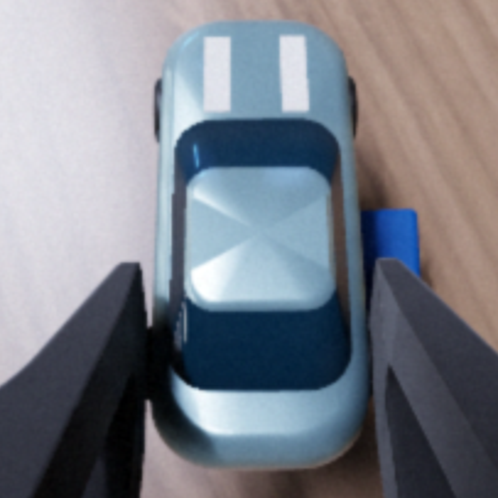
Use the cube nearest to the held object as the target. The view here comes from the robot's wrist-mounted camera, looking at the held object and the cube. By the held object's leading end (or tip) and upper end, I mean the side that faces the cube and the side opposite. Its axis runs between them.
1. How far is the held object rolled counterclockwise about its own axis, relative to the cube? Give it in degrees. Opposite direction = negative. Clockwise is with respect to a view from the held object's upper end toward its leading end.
-1
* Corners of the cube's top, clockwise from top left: [270, 209], [419, 205], [427, 355], [273, 361]
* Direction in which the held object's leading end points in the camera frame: [0.02, 0.47, 0.88]
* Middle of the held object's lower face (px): [256, 242]
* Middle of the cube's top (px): [348, 282]
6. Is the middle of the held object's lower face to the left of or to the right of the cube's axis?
Left
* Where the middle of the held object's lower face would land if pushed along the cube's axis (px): [256, 251]
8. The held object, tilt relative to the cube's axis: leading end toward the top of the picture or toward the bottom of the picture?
Down
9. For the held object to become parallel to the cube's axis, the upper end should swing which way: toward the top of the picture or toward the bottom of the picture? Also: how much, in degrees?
13° down
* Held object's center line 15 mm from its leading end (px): [258, 203]
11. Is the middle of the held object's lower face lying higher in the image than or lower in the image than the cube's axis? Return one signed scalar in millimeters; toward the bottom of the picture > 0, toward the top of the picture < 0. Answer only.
-5
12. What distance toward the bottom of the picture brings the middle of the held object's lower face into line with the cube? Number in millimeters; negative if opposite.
+5
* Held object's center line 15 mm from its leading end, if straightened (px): [257, 226]
